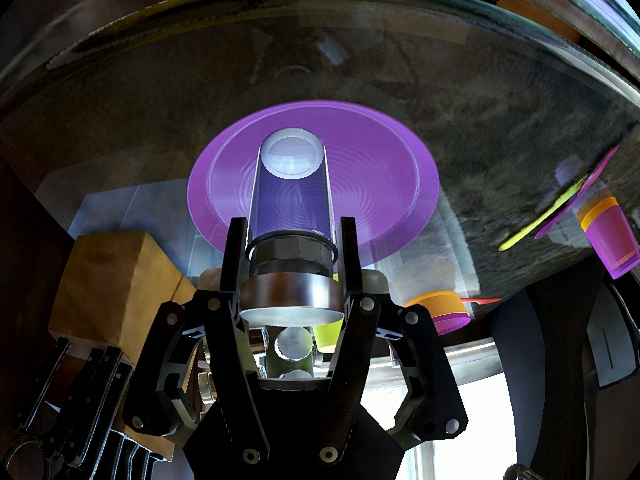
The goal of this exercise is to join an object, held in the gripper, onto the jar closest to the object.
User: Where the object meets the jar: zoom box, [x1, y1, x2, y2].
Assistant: [220, 210, 390, 380]
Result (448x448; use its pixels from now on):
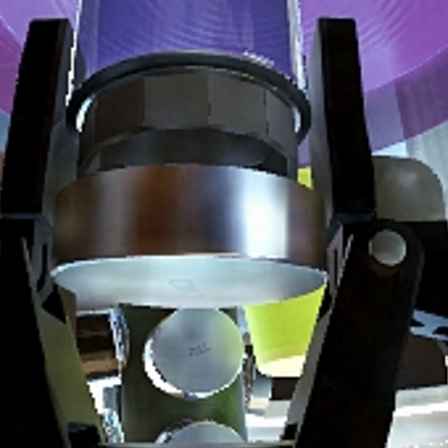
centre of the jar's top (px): (189, 179)
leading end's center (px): (189, 211)
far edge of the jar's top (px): (190, 222)
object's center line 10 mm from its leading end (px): (189, 271)
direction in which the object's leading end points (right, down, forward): [-0.03, -0.89, 0.46]
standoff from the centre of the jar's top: 6.5 mm
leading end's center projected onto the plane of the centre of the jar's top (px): (189, 175)

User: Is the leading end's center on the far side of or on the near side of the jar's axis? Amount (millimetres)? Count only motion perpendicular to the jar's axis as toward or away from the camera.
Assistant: near side, 1.6 mm

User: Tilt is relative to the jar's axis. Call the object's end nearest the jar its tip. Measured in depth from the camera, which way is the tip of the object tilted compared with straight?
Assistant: Toward the camera

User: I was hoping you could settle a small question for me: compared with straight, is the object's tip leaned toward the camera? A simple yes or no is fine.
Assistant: Yes
